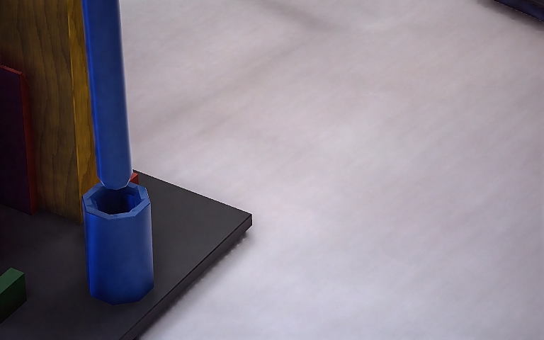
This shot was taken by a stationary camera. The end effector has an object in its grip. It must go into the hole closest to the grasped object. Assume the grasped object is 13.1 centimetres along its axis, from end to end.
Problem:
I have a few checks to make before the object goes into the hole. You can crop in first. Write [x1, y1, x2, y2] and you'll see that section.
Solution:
[20, 90, 210, 280]
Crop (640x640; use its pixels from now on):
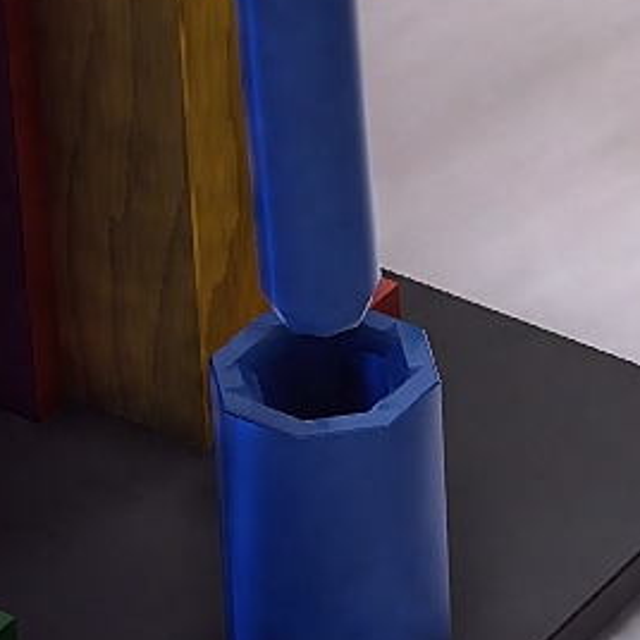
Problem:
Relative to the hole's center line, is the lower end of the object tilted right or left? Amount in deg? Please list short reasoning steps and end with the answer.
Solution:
Lower end at [323, 313]
20 mm back along its center line: [305, 109]
If it were straight, that would be at [312, 108]
The difference has a component of 6.7 px left
At about 12.66 px/mm, that's 6.7 / 12.66 = 0.5 mm
Its upper end leans asin(0.5 / 20) = 1° that way, so its lower end points right
=> 1° right
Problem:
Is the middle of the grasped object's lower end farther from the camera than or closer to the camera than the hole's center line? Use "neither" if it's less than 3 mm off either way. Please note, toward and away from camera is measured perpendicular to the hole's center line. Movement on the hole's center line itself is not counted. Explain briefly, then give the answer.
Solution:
Lower end at [323, 313], hole at [323, 368]
Gap along the axis ≈ 8.9 mm
Pushed straight in, it lands at [328, 401]
Its miss has a component of 33.4 px closer to the camera
Scale that way ≈ 7.28 px/mm
Offset = 33.4 / 7.28 = 4.6 mm
=> Closer
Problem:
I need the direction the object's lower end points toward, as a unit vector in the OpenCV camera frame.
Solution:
[0.03, 0.81, 0.59]
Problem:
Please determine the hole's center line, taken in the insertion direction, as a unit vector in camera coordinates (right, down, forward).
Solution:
[0.00, 0.81, 0.58]
